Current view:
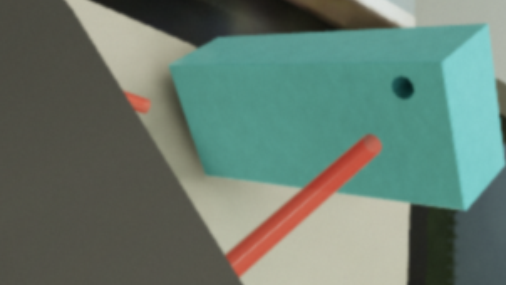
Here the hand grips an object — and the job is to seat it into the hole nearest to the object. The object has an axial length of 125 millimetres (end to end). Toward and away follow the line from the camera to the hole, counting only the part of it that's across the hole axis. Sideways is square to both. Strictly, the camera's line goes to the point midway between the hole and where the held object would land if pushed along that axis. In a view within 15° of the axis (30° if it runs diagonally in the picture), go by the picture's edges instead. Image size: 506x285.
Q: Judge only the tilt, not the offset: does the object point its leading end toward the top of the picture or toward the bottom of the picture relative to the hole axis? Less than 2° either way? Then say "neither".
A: neither
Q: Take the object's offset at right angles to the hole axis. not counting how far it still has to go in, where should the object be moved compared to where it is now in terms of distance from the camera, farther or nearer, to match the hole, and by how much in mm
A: farther, 3.4 mm
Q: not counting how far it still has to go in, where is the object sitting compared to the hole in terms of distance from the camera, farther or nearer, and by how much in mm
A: nearer, 3.4 mm
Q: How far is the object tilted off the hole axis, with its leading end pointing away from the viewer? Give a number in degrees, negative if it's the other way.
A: -5
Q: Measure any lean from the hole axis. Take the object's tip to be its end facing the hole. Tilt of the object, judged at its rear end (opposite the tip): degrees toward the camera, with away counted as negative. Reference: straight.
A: -5°
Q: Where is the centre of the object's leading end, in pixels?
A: (372, 143)
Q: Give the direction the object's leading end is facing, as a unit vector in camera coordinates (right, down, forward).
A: [0.65, -0.54, 0.53]
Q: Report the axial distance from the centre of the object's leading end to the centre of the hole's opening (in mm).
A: 27.0
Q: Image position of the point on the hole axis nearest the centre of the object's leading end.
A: (349, 132)
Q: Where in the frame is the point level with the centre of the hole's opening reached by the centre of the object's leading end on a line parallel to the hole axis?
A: (424, 97)
